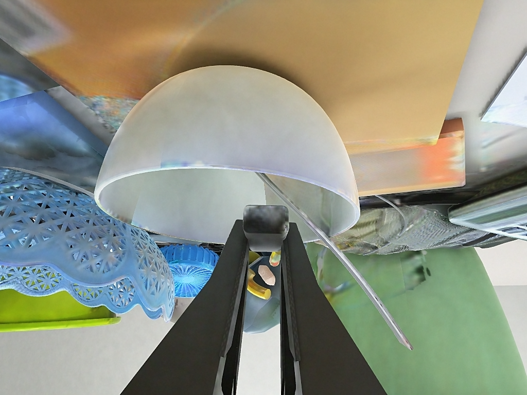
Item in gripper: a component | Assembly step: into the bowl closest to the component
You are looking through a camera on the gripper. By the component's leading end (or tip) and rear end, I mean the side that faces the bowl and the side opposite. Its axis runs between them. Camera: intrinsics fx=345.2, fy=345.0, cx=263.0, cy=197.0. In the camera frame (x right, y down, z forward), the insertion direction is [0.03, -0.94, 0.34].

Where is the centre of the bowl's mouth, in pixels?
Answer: (232, 219)

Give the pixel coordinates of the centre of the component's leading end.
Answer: (265, 220)

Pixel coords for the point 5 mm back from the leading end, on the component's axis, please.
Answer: (265, 233)

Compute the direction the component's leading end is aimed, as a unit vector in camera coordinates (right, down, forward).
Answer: [0.02, -0.96, 0.27]

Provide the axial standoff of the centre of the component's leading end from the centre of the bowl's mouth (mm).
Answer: 4 mm

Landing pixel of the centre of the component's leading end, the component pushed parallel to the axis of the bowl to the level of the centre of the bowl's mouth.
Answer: (266, 210)

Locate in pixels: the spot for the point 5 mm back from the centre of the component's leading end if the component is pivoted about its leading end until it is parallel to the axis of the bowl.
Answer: (265, 233)

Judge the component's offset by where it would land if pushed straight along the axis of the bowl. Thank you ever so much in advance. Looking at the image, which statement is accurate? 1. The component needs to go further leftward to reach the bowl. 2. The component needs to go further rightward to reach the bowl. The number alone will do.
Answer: 1

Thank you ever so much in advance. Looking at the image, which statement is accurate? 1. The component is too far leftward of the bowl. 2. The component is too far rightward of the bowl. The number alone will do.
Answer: 2

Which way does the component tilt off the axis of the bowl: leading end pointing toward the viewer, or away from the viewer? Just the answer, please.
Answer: toward

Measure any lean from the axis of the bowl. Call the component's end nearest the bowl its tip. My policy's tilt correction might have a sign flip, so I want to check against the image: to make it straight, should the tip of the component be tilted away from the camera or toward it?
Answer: The tip should be tilted away from the camera.

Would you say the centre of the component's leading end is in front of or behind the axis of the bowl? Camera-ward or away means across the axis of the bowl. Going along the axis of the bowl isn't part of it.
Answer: in front
